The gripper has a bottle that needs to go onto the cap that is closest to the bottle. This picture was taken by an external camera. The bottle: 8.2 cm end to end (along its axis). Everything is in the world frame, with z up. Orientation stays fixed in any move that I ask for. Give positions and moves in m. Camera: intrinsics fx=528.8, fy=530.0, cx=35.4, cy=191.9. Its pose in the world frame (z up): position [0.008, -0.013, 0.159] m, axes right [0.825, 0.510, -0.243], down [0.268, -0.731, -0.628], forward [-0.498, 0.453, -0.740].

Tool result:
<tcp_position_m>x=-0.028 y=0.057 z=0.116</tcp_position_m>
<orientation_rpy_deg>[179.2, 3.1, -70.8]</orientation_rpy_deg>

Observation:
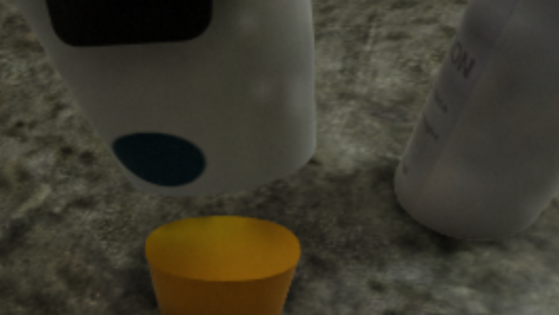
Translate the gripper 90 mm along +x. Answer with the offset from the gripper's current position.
x=0.090 y=0.000 z=0.000

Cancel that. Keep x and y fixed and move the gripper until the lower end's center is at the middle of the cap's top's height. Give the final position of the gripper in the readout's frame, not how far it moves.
x=-0.028 y=0.057 z=0.080
